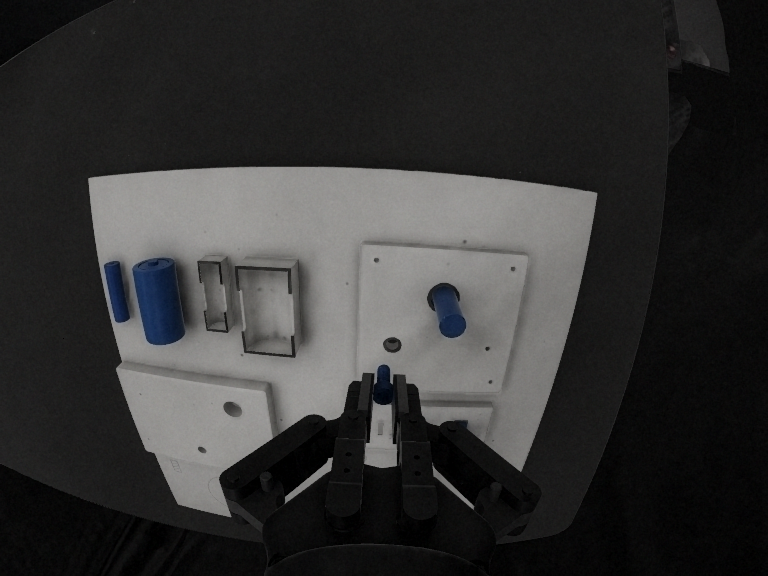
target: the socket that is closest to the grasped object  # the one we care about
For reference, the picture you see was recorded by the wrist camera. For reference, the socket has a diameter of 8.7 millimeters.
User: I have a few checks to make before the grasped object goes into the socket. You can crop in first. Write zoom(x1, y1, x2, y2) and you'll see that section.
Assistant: zoom(330, 310, 430, 410)
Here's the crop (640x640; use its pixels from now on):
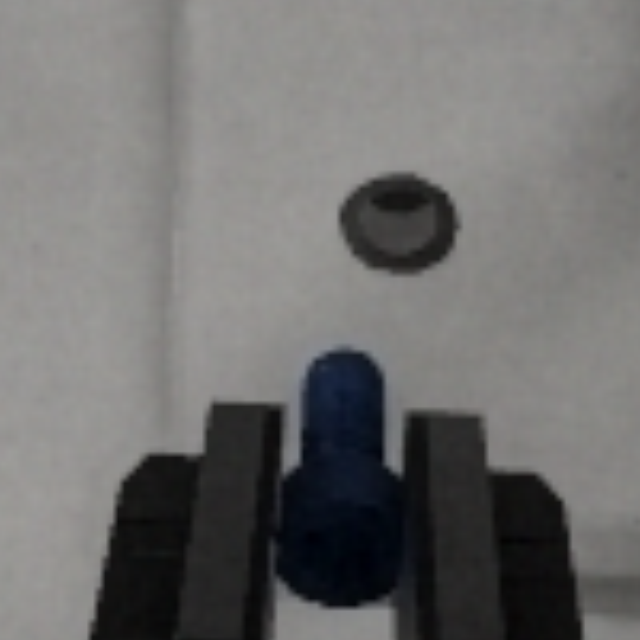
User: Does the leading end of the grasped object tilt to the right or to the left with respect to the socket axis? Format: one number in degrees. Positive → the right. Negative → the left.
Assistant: -1
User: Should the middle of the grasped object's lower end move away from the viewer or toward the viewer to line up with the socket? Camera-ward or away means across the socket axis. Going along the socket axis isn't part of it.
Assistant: Away
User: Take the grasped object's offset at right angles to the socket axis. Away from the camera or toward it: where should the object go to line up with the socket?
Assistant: Away from it
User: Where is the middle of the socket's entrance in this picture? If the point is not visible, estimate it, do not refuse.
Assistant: [399, 224]
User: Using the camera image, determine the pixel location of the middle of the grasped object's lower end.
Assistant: [344, 382]
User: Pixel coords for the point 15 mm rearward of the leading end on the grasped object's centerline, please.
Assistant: [342, 472]
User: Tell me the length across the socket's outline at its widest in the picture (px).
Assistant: 80
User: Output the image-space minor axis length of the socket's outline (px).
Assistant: 68
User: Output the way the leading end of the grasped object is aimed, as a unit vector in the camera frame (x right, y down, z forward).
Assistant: [0.01, -0.37, 0.93]
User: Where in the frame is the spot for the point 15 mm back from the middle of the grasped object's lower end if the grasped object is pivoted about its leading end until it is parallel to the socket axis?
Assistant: [340, 472]
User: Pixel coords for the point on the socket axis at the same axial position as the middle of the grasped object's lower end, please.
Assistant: [396, 397]
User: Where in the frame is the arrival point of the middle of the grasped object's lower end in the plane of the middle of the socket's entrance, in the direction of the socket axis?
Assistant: [353, 210]
